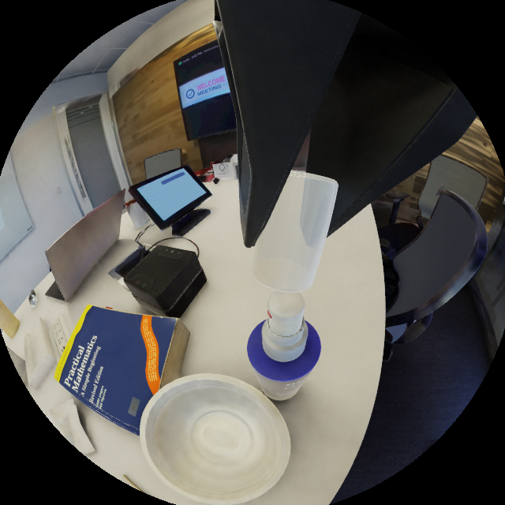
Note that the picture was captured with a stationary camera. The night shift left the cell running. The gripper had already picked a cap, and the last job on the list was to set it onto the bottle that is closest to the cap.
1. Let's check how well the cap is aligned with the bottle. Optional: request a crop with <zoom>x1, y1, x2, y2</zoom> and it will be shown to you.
<zoom>170, 100, 450, 380</zoom>
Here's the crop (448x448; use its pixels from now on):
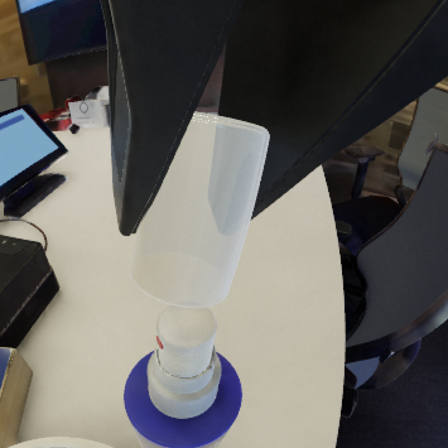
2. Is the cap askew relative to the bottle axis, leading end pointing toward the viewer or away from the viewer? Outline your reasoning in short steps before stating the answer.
If it were straight, the cap would be seen about 46° from end-on
It's seen about 60° from end-on
Its tail end leans 60 - 46 = 14° away from the viewer, so its leading end points toward the viewer
=> Toward
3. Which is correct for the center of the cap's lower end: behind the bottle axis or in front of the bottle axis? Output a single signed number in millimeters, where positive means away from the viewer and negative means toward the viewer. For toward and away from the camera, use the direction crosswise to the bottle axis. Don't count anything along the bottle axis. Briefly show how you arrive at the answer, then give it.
Leading end at (180, 276), bottle at (186, 322)
Gap along the axis ≈ 22.6 mm
Pushed straight on, it lands at (179, 335)
Its miss has a component of 12.6 px toward the viewer
Scale that way ≈ 2.88 px/mm
Offset = 12.6 / 2.88 = 4.4 mm
=> -4.4
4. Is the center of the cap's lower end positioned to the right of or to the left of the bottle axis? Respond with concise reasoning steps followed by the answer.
Leading end at (180, 276), bottle at (186, 322)
Gap along the axis ≈ 22.6 mm
Pushed straight on, it lands at (179, 335)
Its miss has a component of 6.4 px to the left
Scale that way ≈ 3.57 px/mm
Offset = 6.4 / 3.57 = 1.8 mm
=> Left
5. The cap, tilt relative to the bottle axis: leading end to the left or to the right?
Left
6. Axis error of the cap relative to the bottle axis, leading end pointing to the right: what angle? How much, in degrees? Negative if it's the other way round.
-11
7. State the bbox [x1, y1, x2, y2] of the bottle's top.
[156, 299, 217, 348]
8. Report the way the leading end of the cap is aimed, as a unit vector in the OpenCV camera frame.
[-0.12, 0.89, 0.43]
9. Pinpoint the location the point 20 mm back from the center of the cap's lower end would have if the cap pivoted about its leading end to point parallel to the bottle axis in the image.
(179, 195)
